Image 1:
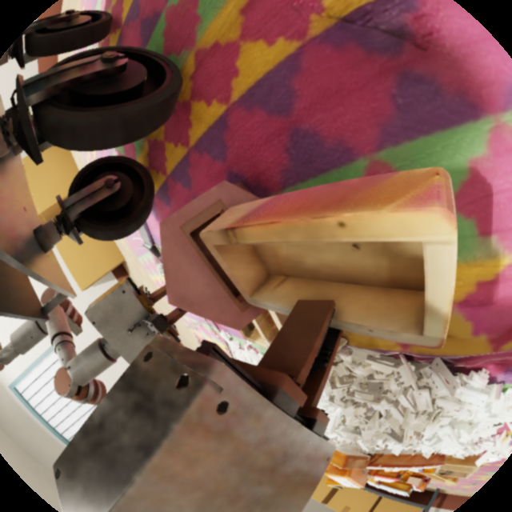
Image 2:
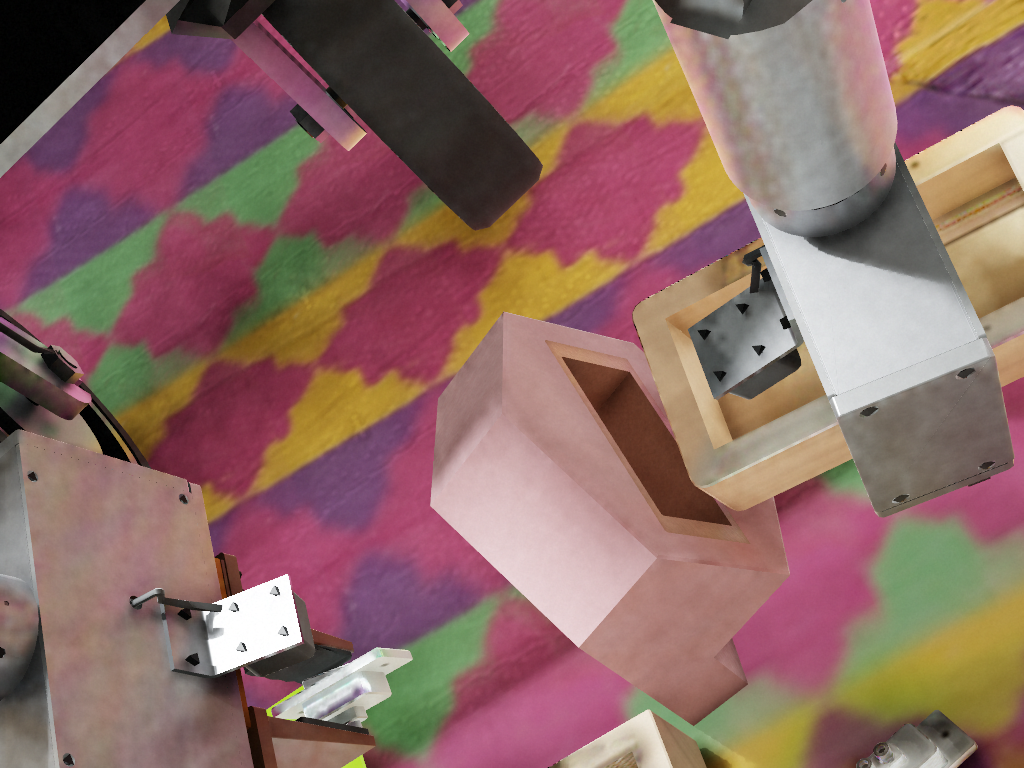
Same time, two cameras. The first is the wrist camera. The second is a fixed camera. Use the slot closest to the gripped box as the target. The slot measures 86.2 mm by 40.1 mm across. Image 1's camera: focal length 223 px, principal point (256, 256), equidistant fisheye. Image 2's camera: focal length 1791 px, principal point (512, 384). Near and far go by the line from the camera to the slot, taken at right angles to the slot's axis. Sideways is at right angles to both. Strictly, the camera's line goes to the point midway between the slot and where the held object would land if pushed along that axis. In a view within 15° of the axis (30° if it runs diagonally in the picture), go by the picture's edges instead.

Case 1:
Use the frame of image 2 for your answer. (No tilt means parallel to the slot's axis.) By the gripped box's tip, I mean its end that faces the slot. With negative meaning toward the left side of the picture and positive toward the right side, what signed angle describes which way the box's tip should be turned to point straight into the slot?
+22°

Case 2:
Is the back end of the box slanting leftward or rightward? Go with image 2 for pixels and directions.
It slants rightward.

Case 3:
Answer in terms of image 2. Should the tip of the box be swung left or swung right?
It should be swung right.

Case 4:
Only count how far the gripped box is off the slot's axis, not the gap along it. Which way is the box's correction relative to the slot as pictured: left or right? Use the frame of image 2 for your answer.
Left
